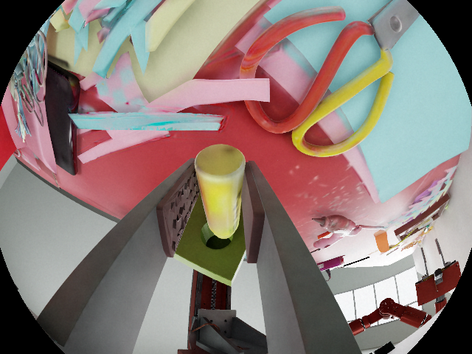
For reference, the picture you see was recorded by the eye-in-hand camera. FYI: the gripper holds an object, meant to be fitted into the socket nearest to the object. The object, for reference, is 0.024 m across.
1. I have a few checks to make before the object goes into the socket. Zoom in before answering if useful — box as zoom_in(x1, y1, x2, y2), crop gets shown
zoom_in(140, 150, 280, 290)
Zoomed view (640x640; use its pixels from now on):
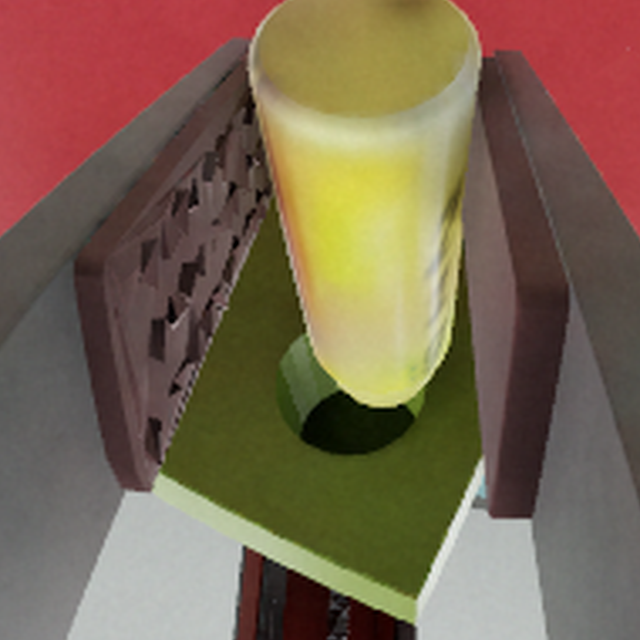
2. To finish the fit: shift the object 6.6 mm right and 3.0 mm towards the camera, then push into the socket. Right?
Not yet. That move goes the wrong way. Move the object 6.6 mm left and 3.0 mm towards the camera. Then guide it straight in.
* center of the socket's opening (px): (349, 384)
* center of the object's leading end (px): (382, 365)
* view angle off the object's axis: 23°
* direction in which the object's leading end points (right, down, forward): [-0.03, 0.65, 0.76]
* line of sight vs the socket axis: 22°
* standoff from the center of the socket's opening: 0.4 mm
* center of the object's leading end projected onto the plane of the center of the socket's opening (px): (382, 365)
